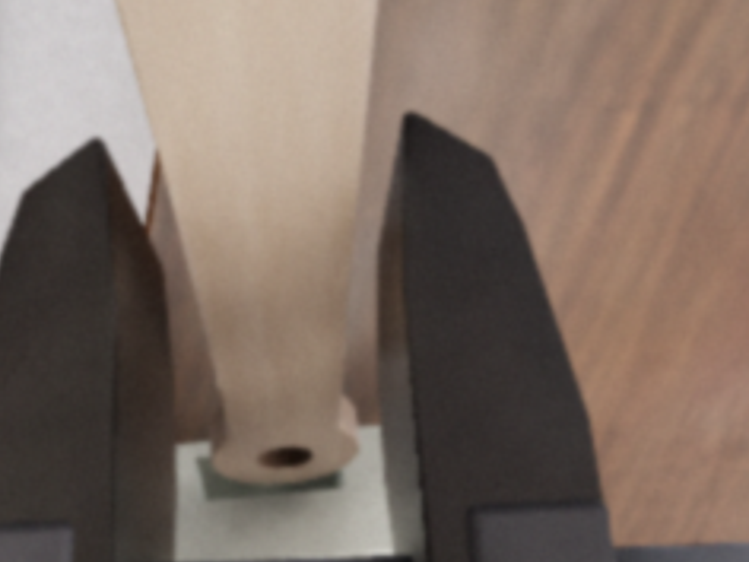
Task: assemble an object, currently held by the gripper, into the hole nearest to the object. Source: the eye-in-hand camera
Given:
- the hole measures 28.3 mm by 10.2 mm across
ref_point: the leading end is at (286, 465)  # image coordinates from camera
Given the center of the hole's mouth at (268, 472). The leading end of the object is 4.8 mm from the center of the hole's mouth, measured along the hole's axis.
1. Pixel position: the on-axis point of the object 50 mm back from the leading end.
(274, 321)
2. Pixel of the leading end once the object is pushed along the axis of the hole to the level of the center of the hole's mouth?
(287, 480)
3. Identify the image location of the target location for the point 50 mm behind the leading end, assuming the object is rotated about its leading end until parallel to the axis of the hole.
(267, 250)
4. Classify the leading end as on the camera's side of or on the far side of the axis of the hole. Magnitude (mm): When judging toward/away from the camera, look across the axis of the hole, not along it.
Camera's side, 2.2 mm
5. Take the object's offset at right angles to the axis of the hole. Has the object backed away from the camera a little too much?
No
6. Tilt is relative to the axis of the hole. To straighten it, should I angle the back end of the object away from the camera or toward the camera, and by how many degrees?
Away from the camera, 13 degrees
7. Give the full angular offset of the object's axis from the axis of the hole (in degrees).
13°
